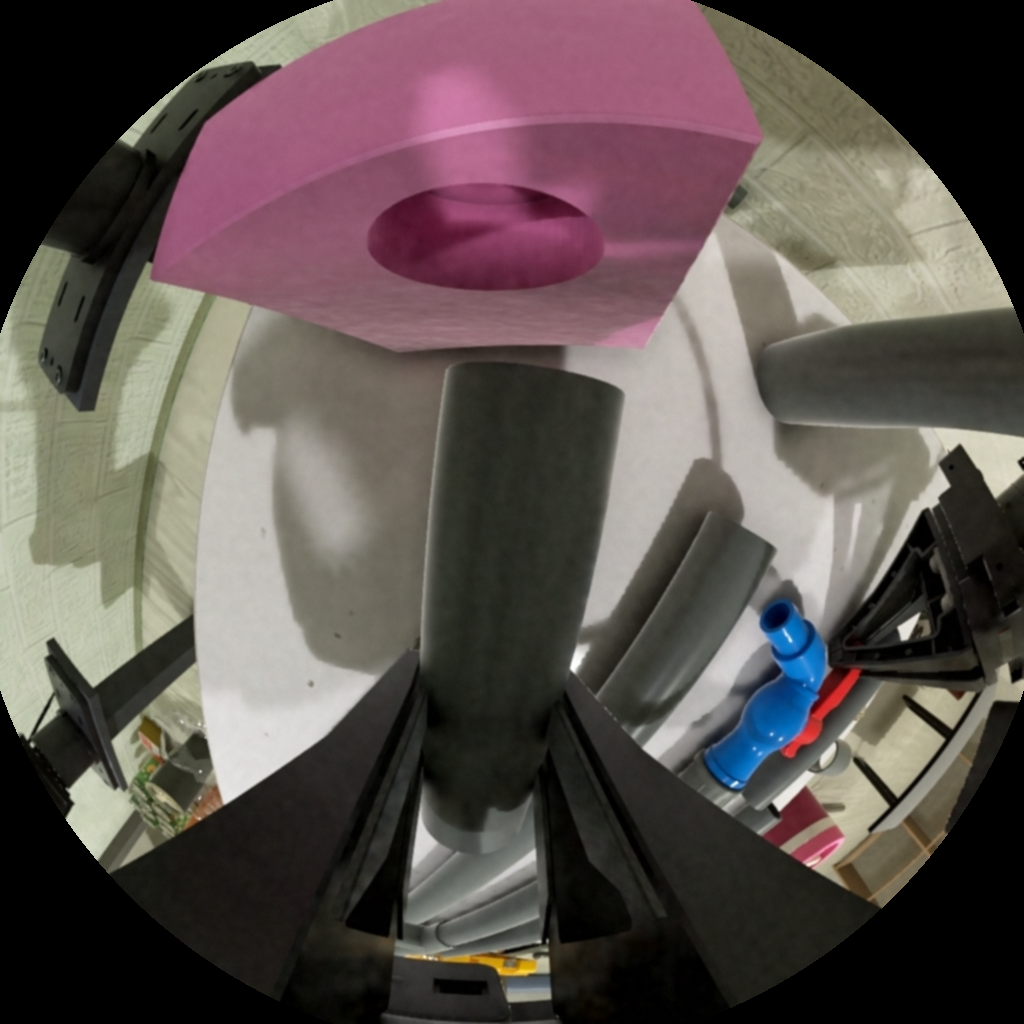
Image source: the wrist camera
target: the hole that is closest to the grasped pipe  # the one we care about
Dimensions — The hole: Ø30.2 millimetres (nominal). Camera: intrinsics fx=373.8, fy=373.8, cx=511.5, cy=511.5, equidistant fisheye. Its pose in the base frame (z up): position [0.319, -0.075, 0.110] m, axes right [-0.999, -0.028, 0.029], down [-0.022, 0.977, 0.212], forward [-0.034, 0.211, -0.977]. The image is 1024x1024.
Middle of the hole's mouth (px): x=485, y=250
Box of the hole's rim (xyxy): [367, 183, 605, 290]
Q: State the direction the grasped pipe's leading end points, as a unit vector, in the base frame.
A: [-0.11, -0.99, 0.01]
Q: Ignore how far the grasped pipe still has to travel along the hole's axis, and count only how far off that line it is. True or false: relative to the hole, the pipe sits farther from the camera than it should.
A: True
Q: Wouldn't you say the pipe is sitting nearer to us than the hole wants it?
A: No
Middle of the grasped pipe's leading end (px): x=536, y=381
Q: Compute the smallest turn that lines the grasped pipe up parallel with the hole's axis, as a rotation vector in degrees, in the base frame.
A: [1, 0, 6]
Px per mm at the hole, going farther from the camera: 3.4
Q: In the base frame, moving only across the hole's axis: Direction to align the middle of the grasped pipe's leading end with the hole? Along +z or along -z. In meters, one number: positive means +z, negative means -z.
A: +0.0093
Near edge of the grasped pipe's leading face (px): x=544, y=366
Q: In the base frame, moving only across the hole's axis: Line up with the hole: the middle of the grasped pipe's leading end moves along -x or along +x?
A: +x
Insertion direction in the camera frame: [0.03, -0.98, -0.21]
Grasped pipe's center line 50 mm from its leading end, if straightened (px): x=523, y=676
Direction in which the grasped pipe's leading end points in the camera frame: [0.14, -0.97, -0.22]
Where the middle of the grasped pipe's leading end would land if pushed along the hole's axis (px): x=538, y=279
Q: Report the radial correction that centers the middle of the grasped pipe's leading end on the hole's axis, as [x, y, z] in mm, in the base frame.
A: [7.7, 0.0, 9.3]
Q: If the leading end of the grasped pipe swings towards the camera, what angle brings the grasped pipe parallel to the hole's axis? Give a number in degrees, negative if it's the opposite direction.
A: 0
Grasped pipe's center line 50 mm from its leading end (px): x=493, y=673
